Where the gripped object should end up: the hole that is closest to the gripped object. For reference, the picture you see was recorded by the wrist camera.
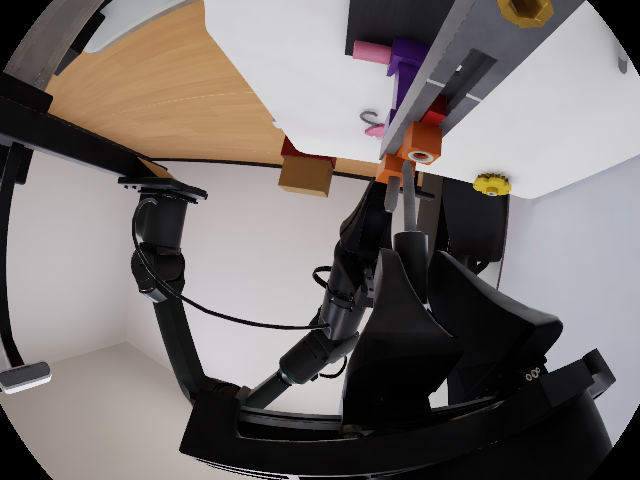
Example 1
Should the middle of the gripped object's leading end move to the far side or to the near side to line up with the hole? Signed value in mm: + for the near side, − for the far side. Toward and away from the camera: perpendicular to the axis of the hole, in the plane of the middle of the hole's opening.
-8.5
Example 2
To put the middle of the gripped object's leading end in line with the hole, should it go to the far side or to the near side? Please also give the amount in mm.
Far side, 8.5 mm
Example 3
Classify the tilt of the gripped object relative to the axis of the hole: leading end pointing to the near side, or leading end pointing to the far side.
Far side
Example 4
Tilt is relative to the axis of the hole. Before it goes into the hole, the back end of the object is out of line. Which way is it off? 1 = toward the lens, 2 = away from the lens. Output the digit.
1
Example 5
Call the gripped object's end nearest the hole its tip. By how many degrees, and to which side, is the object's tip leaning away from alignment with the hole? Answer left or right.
11 degrees, left
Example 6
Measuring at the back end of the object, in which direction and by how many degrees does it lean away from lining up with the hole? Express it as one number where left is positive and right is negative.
-11°
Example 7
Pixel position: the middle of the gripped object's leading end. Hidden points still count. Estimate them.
[406, 160]
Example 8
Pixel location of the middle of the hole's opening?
[420, 157]
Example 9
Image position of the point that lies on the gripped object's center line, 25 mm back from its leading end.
[409, 204]
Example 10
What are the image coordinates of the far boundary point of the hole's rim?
[420, 160]
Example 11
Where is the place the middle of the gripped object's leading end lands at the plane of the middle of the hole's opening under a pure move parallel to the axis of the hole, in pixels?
[407, 148]
